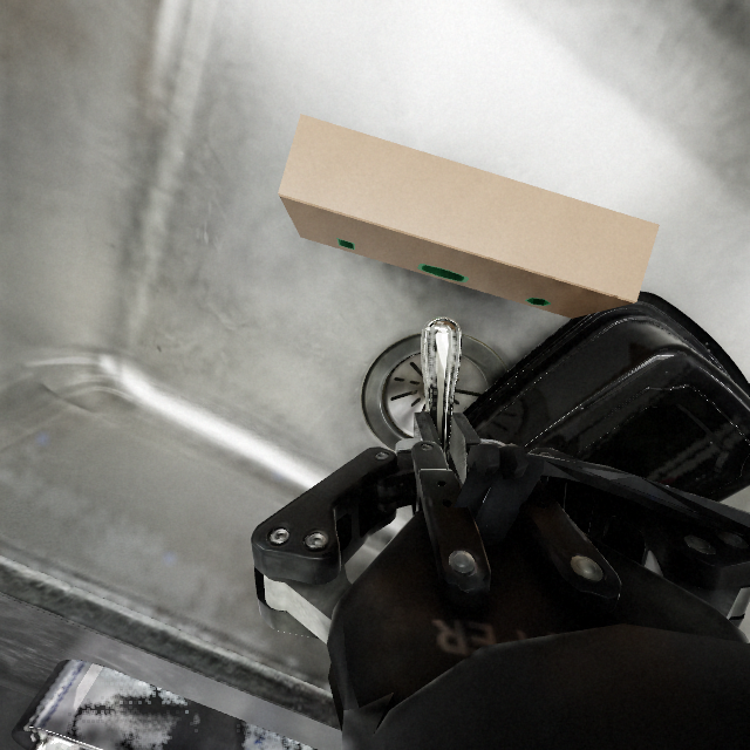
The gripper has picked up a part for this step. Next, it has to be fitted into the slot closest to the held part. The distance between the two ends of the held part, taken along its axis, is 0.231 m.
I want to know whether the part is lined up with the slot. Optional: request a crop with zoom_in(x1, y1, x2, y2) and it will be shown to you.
zoom_in(310, 210, 580, 480)
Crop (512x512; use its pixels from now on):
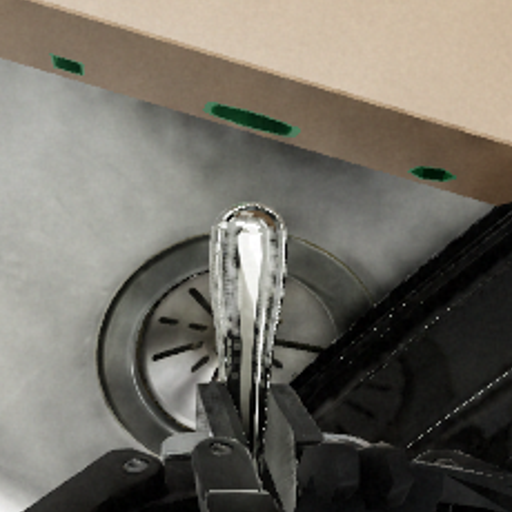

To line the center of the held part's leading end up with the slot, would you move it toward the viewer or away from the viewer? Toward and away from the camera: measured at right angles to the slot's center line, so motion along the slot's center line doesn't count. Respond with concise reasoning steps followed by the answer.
Leading end at (249, 201), slot at (251, 120)
Gap along the axis ≈ 20.0 mm
Pushed straight in, it lands at (270, 130)
Its miss has a component of 5.4 px away from the viewer
Scale that way ≈ 1.32 px/mm
Offset = 5.4 / 1.32 = 4.1 mm
So: Toward

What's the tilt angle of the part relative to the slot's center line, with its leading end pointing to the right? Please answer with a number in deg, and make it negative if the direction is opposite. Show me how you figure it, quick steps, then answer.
Leading end at (249, 201)
50 mm back along its center line: (244, 382)
If it were straight, that would be at (197, 379)
The difference has a component of 47.3 px to the right
At about 3.7 px/mm, that's 47.3 / 3.7 = 12.8 mm
Its rear end leans asin(12.8 / 50) = 15° that way, so its leading end points to the left
So: -15

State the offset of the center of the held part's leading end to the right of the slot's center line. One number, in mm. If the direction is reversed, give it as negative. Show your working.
Leading end at (249, 201), slot at (251, 120)
Gap along the axis ≈ 20.0 mm
Pushed straight in, it lands at (270, 130)
Its miss has a component of 21.2 px to the right
Scale that way ≈ 3.8 px/mm
Offset = 21.2 / 3.8 = 5.6 mm
So: 5.6

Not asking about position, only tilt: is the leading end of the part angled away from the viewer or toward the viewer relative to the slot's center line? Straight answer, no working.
Toward

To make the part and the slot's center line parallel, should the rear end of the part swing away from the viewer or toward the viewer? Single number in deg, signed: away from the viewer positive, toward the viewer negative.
-8

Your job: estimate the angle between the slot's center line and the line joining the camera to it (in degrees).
70°
